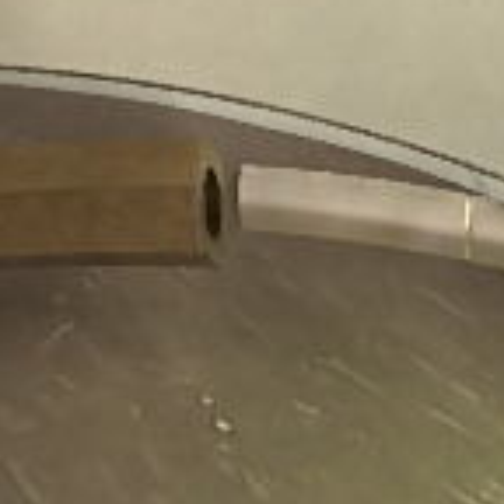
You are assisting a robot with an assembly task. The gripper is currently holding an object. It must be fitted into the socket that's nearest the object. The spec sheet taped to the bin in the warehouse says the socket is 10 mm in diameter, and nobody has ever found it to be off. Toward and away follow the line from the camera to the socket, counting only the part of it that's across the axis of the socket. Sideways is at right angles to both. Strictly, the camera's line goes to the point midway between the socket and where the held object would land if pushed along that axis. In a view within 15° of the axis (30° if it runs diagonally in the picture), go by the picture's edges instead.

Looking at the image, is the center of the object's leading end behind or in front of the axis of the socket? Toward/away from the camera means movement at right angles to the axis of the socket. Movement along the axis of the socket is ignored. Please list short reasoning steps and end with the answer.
Leading end at x=238, y=196, socket at x=213, y=204
Gap along the axis ≈ 4.2 mm
Pushed straight in, it lands at x=201, y=195
Its miss has a component of 11.3 px toward the viewer
Scale that way ≈ 1.83 px/mm
Offset = 11.3 / 1.83 = 6.2 mm
Answer: In front
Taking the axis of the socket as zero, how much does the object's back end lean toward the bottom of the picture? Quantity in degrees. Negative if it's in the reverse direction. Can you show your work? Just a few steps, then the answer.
Leading end at x=238, y=196
20 mm back along its center line: x=418, y=218
If it were straight, that would be at x=418, y=212
The difference has a component of 5.4 px toward the bottom of the picture
At about 8.25 px/mm, that's 5.4 / 8.25 = 0.7 mm
Its back end leans asin(0.7 / 20) = 2° that way, so its leading end points toward the top of the picture
Answer: 2
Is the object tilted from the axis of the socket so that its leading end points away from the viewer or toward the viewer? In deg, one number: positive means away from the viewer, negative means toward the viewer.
-1
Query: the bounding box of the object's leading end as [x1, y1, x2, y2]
[232, 165, 244, 228]
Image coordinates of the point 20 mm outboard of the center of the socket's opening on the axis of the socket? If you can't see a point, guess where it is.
x=383, y=217
